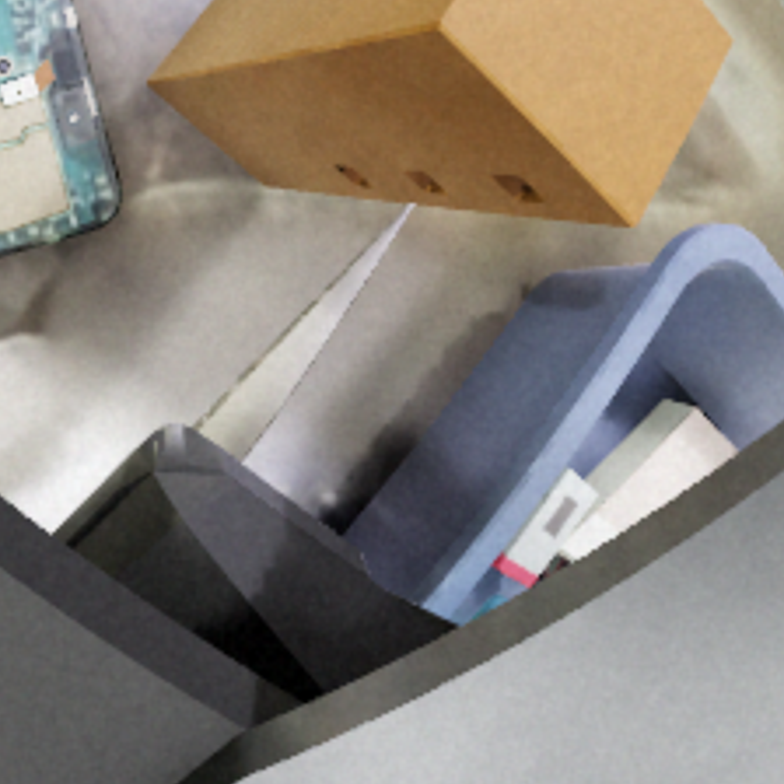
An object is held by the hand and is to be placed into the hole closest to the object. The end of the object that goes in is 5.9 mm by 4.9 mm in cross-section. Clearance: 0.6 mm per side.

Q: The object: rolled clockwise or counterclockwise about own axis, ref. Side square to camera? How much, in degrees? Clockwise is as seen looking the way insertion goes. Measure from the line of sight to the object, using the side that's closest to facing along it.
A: Hard to tell from this view: somewhere between 18° clockwise and 27° counterclockwise. I'd look again from closer, or from another side.
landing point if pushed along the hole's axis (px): (421, 188)
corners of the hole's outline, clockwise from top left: (400, 169), (423, 170), (449, 195), (425, 192)
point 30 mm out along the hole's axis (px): (314, 338)
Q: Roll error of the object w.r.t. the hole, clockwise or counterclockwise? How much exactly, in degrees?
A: Unclear from this view: probably between 13° clockwise and 33° counterclockwise. A closer look or another angle would help.
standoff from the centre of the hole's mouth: 3 mm
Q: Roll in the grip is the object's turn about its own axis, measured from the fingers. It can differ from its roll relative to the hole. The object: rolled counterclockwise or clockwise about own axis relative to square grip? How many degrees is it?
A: Hard to tell from this view: probably between 4° counterclockwise and 49° counterclockwise. A closer look or another angle would help.
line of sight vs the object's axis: 75°
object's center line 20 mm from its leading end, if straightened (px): (340, 305)
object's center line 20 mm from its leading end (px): (334, 300)
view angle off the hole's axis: 73°
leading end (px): (411, 203)
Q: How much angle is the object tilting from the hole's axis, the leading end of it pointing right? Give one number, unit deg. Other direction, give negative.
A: 3
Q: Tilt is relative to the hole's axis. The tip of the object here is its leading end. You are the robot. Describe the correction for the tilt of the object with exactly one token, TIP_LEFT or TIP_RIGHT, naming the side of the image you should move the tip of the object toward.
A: TIP_LEFT
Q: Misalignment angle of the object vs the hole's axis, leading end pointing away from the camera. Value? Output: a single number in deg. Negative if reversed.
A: 0
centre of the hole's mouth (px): (424, 182)
